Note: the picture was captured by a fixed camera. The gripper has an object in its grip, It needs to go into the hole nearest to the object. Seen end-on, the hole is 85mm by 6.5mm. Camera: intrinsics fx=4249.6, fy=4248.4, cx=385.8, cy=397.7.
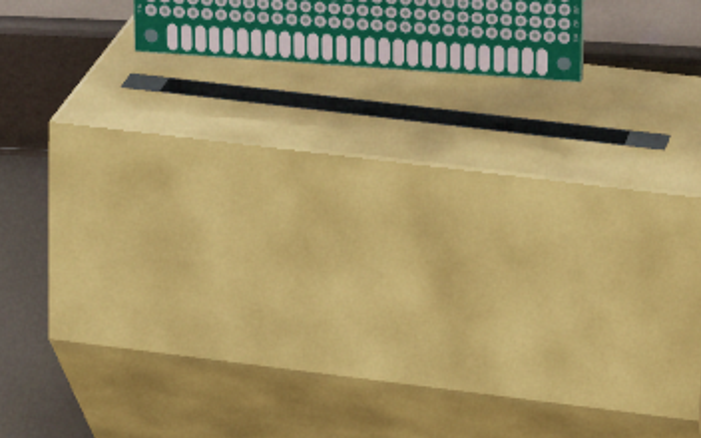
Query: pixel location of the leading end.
(356, 65)
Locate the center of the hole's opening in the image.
(393, 111)
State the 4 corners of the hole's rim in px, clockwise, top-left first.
(168, 78), (630, 131), (624, 144), (159, 91)
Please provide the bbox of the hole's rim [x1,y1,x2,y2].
[159, 78, 630, 144]
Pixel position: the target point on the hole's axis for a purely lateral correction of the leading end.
(396, 40)
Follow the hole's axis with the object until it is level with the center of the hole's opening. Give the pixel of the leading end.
(354, 137)
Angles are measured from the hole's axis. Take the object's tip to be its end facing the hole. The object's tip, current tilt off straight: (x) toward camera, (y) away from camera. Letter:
x
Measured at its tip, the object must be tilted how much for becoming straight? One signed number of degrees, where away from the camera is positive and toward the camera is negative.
+2°
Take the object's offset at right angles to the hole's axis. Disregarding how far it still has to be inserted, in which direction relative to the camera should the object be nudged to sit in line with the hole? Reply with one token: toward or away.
away
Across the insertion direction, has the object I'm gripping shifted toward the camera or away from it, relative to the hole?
It has shifted toward the camera.
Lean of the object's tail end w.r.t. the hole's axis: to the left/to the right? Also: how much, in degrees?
Left, 2 deg
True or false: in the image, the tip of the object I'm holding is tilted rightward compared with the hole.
True
